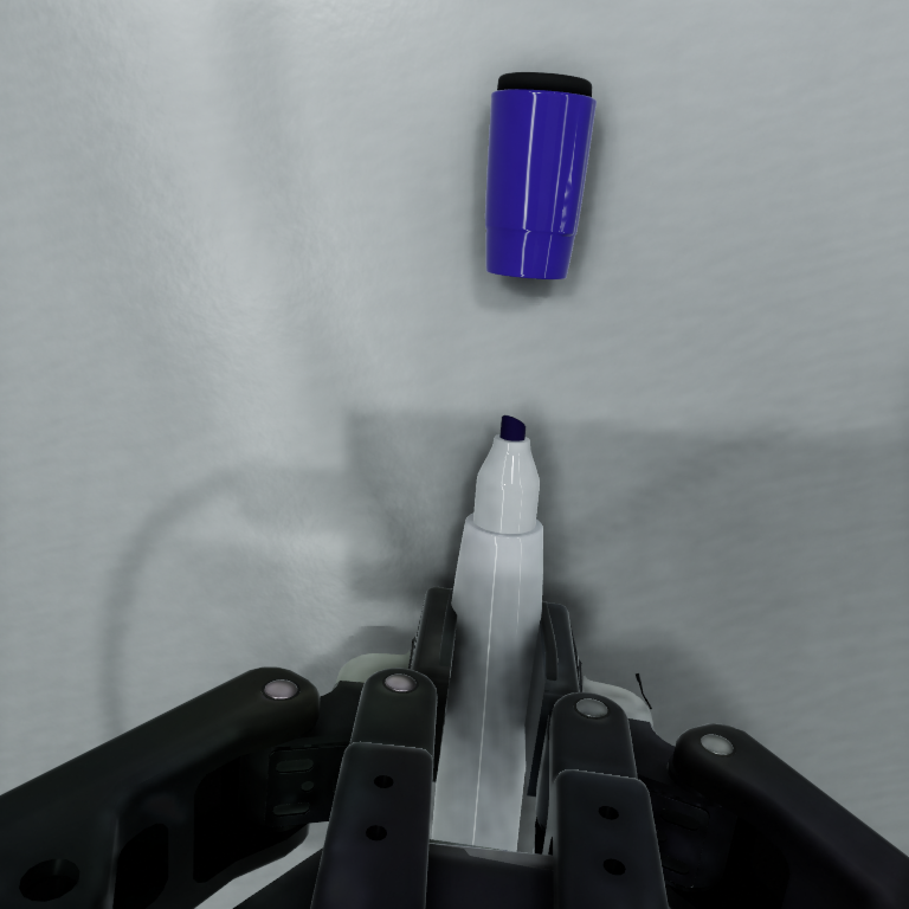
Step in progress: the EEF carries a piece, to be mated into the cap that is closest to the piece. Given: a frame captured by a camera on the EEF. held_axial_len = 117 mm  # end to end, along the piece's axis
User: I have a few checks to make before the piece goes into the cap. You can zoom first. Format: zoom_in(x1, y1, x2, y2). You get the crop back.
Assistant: zoom_in(320, 210, 700, 590)
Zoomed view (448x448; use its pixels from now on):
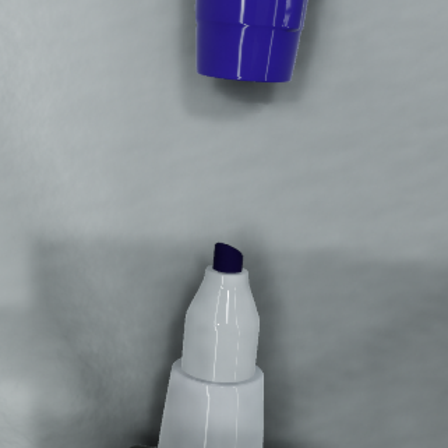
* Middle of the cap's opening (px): [243, 76]
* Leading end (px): [226, 241]
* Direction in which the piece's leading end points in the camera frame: [0.07, -0.96, -0.27]
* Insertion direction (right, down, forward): [0.08, -0.95, -0.29]
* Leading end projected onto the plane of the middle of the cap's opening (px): [242, 77]
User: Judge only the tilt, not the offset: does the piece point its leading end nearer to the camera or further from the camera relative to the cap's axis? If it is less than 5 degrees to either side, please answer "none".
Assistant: none
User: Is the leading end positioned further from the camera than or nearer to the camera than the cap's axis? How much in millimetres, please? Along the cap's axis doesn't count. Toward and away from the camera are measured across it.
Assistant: Unclear from this view: somewhere between 9 mm nearer and 1 mm further. I'd look again from closer, or from another side.
